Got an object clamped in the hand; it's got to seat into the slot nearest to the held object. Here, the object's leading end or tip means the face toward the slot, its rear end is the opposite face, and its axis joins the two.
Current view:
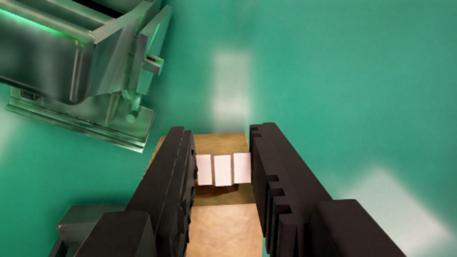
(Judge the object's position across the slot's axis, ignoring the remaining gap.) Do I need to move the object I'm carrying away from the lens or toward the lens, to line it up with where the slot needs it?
I need to move it away from the lens.
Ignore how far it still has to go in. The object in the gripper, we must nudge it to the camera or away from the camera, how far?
Away from the camera, 3.5 mm.
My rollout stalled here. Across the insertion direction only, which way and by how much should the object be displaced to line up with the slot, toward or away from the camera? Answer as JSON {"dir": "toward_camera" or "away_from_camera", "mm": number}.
{"dir": "away_from_camera", "mm": 3.5}
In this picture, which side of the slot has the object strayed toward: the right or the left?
It has strayed toward the right.
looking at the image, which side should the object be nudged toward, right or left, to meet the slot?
left
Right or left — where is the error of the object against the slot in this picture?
Right
